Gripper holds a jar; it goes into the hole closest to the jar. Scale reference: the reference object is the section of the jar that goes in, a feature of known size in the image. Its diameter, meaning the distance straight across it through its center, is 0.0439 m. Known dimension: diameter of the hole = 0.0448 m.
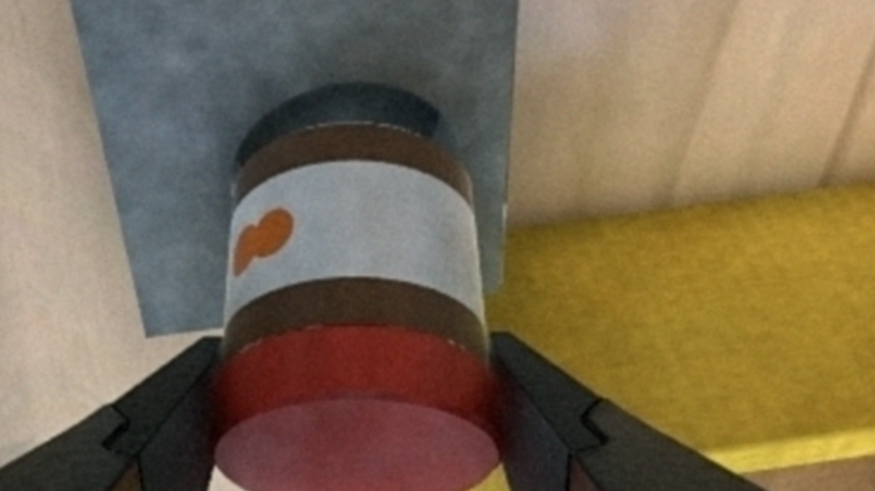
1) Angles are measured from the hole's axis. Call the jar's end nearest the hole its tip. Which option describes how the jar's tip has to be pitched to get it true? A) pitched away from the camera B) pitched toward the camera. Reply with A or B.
A

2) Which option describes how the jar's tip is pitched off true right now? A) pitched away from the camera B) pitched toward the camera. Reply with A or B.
B

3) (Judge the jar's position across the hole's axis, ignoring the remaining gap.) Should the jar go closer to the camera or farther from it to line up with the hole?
Farther

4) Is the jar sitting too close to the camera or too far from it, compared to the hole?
Too close

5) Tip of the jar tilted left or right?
Right
